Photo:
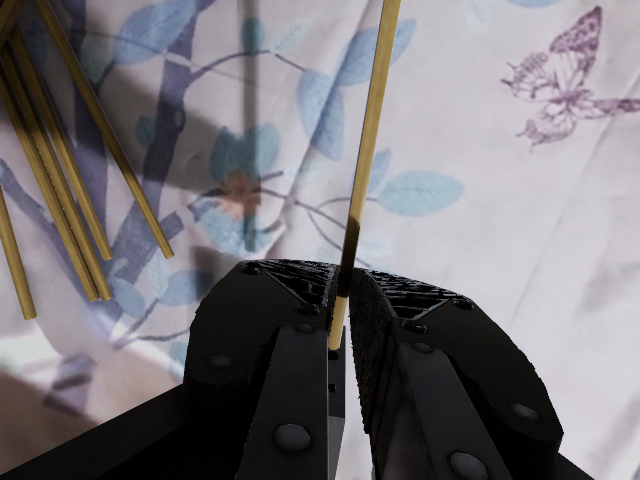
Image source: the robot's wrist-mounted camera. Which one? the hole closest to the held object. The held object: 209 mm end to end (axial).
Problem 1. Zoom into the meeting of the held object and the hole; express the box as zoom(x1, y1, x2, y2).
zoom(290, 260, 390, 360)
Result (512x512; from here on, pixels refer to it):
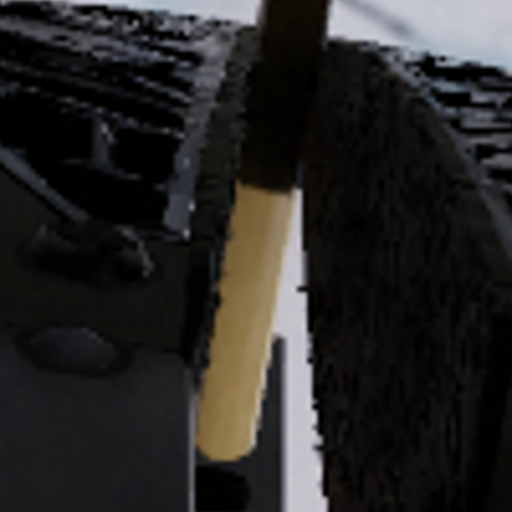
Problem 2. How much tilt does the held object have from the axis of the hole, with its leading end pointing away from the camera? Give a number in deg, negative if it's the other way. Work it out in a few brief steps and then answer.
Leading end at (219, 448)
30 mm back along its center line: (279, 96)
If it were straight, that would be at (270, 109)
The difference has a component of 15.6 px away from the camera
At about 5.33 px/mm, that's 15.6 / 5.33 = 2.9 mm
Its back end leans asin(2.9 / 30) = 6° that way, so its leading end points towards the camera
=> -6
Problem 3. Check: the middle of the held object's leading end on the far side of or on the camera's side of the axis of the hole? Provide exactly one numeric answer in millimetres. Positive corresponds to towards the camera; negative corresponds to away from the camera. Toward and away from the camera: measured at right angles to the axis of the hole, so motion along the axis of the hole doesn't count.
+3.3
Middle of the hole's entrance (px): (212, 489)
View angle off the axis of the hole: 54°
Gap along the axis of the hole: 6.4 mm
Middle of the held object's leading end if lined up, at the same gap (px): (222, 424)
